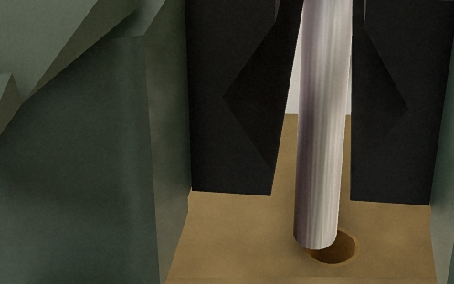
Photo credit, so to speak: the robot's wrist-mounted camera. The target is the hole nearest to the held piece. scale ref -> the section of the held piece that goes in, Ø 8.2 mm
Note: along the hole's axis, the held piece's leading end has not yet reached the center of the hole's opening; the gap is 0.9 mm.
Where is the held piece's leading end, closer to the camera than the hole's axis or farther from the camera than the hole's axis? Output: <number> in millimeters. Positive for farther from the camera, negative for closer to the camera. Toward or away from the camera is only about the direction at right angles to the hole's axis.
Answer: +1.7

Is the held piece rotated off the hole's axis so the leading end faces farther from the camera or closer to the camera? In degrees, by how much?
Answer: Farther, 5°
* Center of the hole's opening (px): [330, 245]
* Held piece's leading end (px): [314, 234]
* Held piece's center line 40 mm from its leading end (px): [325, 48]
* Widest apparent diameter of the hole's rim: 51 px
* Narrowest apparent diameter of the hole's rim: 35 px
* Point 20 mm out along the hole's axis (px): [336, 153]
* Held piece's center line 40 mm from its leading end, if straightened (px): [325, 40]
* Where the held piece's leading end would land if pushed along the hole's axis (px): [314, 238]
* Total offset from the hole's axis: 3.6 mm
